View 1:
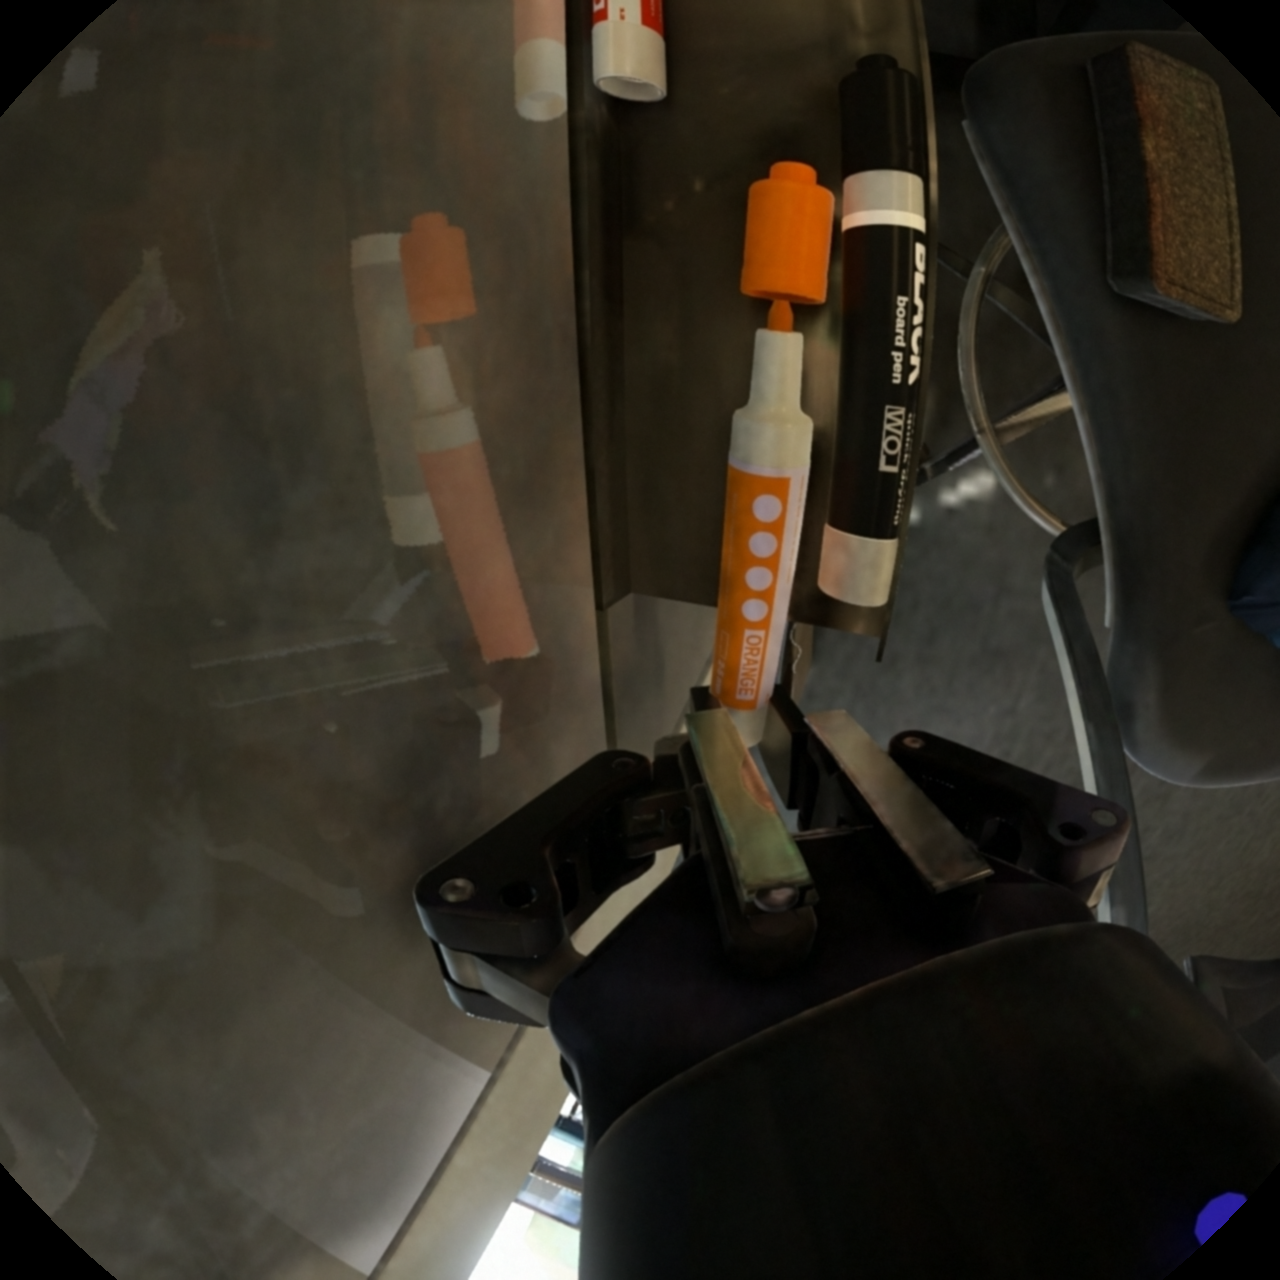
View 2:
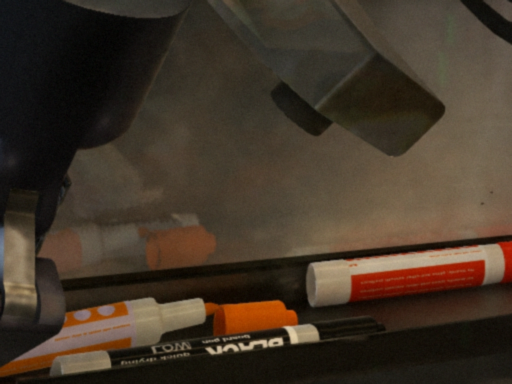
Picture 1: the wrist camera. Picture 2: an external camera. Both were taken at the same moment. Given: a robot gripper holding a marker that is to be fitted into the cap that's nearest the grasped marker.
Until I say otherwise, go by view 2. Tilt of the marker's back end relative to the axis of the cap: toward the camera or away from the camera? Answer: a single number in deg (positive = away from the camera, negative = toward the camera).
1

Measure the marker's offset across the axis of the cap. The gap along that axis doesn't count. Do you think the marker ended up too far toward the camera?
Yes

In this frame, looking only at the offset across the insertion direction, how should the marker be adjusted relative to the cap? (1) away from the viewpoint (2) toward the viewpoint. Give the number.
1

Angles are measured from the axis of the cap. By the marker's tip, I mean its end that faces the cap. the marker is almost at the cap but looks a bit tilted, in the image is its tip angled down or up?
its tip is angled up.

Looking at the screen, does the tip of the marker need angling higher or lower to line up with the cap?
Lower

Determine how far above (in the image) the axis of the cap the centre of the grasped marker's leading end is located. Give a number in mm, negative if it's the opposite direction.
8

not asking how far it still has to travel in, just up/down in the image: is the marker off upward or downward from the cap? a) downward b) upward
b
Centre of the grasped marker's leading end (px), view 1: [781, 300]
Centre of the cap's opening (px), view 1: [782, 296]
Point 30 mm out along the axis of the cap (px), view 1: [767, 430]
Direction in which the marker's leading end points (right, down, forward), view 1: [0.00, -0.82, -0.57]
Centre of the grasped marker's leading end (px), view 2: [218, 307]
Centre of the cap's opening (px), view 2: [219, 328]
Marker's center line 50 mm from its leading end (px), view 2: [86, 325]
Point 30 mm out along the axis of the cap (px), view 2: [142, 330]
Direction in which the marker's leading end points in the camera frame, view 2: [0.94, -0.10, 0.32]
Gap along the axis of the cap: 2 mm
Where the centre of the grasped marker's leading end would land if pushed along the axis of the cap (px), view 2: [223, 307]
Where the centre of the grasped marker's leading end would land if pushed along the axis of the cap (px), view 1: [782, 291]
